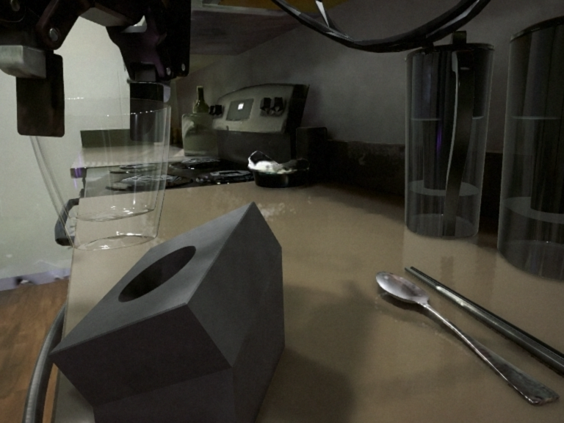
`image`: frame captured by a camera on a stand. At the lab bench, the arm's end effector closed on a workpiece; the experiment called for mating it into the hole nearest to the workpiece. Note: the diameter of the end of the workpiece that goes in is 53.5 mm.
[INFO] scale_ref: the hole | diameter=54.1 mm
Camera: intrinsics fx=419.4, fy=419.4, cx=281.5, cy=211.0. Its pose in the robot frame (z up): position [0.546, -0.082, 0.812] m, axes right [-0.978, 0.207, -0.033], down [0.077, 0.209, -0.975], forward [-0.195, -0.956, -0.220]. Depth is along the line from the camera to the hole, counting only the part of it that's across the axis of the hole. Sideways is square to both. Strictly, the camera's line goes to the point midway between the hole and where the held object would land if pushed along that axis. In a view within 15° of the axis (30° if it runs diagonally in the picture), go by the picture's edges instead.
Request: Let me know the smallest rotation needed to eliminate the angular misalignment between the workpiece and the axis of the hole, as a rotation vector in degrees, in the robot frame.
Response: [-4, 27, 2]
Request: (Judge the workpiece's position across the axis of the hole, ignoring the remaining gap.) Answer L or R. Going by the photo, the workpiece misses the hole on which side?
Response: L
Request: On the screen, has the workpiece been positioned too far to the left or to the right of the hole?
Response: It has been positioned too far to the left.
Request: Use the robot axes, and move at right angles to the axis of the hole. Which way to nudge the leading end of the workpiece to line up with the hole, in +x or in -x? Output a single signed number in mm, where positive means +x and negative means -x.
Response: -7.1
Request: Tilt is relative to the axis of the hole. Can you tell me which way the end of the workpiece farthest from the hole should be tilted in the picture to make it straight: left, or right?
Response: Left
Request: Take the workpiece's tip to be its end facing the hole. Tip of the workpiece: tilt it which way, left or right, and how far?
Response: 27.5° to the right
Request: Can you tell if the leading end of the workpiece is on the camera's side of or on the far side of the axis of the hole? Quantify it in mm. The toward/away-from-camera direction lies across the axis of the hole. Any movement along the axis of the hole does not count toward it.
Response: Can't tell exactly from this view: somewhere between 6.0 mm to the camera's side and 5.0 mm to the far side. I'd look again from closer, or from another side.
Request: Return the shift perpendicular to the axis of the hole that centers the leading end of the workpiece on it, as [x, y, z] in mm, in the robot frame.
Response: [-7.1, -5.5, 3.7]
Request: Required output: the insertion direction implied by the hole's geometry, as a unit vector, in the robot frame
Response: [-0.46, 0.00, -0.89]
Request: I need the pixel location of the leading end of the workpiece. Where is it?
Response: (116, 242)
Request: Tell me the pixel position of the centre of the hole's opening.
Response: (157, 272)
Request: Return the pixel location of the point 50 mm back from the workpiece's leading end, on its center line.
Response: (106, 155)
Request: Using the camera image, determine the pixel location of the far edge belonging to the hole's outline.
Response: (151, 264)
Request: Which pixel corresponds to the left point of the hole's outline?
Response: (118, 300)
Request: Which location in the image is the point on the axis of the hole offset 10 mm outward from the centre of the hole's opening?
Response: (148, 259)
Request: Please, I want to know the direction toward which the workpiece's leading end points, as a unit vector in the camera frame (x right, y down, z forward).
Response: [0.05, 0.99, 0.15]
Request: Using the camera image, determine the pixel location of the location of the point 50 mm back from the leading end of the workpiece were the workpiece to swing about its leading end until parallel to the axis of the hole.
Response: (61, 168)
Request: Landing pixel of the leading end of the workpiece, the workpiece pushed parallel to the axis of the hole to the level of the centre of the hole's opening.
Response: (145, 282)
